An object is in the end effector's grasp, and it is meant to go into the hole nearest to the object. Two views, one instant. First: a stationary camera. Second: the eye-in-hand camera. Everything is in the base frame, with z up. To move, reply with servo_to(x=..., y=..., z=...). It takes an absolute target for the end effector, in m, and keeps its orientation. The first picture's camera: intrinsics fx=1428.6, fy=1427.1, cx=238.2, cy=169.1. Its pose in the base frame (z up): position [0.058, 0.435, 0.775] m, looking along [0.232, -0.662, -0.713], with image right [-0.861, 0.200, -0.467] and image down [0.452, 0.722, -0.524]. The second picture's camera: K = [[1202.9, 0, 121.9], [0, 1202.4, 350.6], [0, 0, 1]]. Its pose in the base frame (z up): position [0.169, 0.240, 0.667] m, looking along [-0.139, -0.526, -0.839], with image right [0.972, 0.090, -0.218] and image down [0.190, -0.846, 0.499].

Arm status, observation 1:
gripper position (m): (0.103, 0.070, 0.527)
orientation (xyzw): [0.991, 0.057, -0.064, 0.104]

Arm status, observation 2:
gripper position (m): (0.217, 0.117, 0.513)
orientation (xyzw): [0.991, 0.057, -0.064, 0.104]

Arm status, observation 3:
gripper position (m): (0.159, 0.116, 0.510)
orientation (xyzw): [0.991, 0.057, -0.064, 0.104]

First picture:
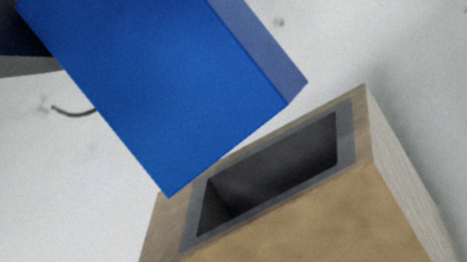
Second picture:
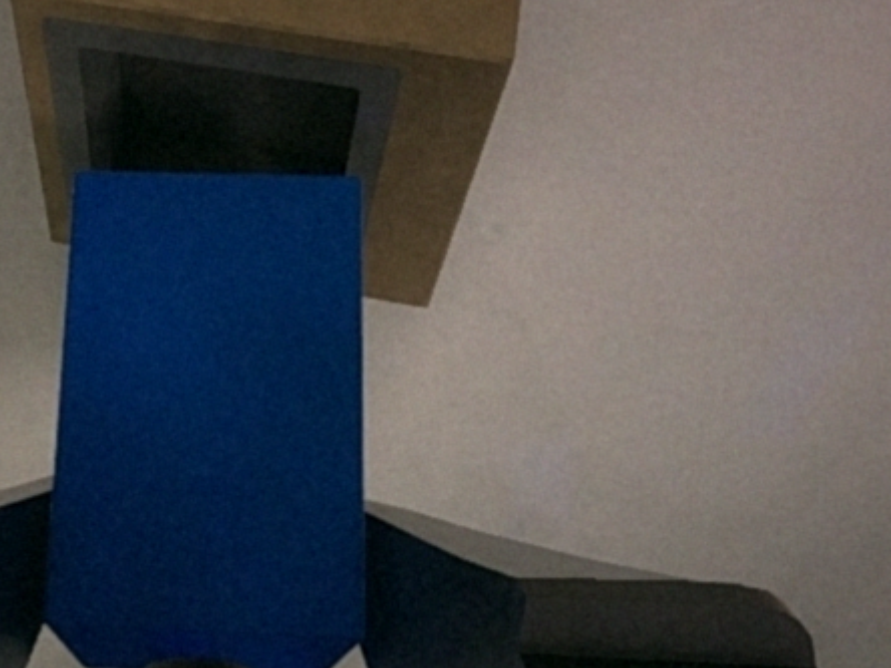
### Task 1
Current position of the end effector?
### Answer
(0.159, 0.116, 0.510)

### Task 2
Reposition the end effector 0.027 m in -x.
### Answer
servo_to(x=0.132, y=0.116, z=0.510)

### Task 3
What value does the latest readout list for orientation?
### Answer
[0.991, 0.057, -0.064, 0.104]
